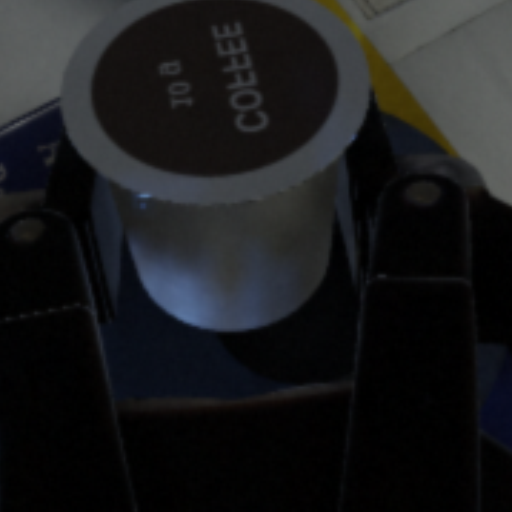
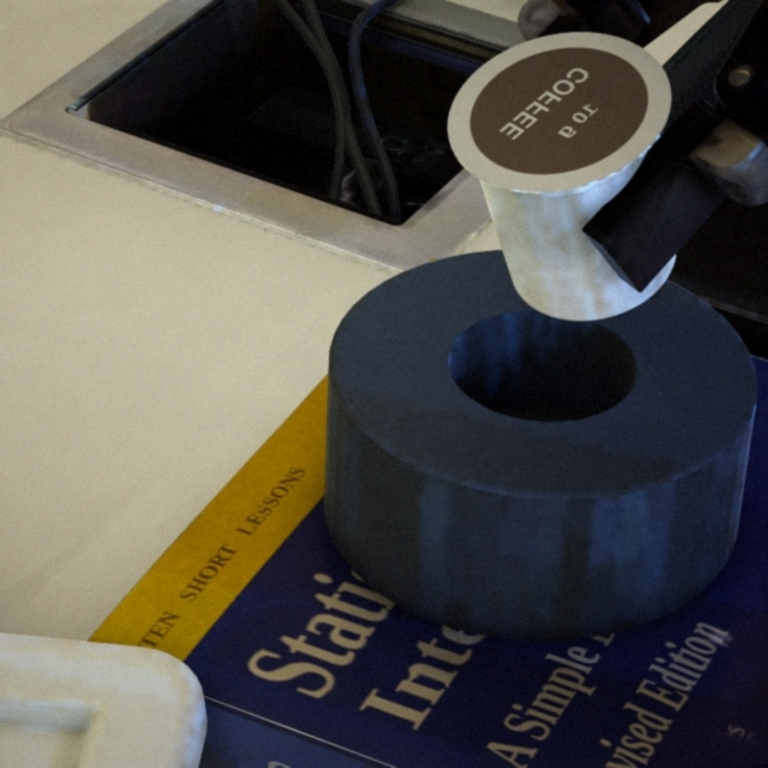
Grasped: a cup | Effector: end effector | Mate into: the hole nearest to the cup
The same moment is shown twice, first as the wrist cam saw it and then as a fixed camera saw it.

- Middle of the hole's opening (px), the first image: (302, 290)
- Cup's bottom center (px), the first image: (232, 248)
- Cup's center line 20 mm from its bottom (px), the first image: (225, 185)
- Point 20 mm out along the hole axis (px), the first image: (307, 269)
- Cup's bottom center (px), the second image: (593, 260)
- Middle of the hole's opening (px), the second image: (543, 364)
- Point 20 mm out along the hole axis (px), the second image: (549, 294)
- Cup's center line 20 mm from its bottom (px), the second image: (579, 198)
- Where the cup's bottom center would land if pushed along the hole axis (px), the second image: (580, 399)
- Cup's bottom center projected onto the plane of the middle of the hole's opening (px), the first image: (235, 290)

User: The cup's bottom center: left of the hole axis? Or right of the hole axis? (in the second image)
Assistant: Right

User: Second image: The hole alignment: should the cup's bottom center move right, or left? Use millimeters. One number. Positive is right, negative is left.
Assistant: -9.4

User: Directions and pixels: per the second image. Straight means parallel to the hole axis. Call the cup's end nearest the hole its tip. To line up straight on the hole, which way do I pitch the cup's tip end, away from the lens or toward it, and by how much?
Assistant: Toward the lens, 14°

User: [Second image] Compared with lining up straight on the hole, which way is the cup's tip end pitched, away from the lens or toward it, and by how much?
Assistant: Away from the lens, 14°

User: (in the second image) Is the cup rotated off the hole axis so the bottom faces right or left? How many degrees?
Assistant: 13° right

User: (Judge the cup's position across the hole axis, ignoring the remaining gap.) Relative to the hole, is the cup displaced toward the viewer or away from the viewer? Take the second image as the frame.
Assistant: Toward the viewer

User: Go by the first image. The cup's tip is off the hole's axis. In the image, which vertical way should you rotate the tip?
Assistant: Up
